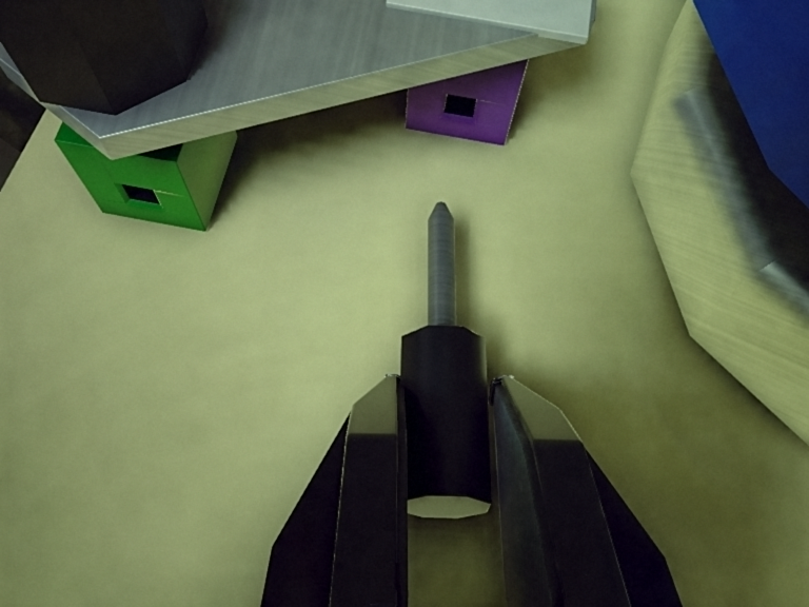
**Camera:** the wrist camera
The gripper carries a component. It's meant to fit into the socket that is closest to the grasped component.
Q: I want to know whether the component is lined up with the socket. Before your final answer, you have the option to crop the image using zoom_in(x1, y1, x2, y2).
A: zoom_in(250, 0, 650, 400)
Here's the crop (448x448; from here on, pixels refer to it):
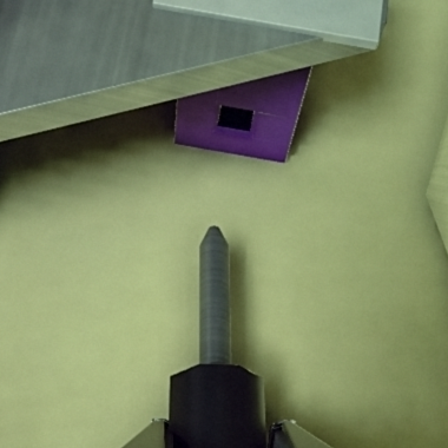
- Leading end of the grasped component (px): [213, 227]
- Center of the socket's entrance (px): [235, 120]
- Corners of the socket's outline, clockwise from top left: [219, 106], [253, 112], [249, 134], [217, 129]
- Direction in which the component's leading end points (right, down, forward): [0.02, -0.88, 0.48]
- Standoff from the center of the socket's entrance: 25 mm
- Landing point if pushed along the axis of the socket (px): [236, 112]
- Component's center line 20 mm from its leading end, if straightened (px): [192, 333]
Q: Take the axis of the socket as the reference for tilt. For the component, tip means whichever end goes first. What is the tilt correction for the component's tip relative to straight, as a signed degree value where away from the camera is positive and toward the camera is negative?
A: -5.8°
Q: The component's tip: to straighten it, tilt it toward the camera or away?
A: Toward, by 5.8°.
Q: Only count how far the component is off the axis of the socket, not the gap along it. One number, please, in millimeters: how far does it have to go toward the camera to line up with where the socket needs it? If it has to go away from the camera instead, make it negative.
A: -2 mm
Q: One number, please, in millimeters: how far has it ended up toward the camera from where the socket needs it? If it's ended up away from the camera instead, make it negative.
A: +2 mm
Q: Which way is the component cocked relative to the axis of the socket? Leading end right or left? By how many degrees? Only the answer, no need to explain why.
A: Left, 9.5°
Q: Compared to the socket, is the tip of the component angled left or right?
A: Left.
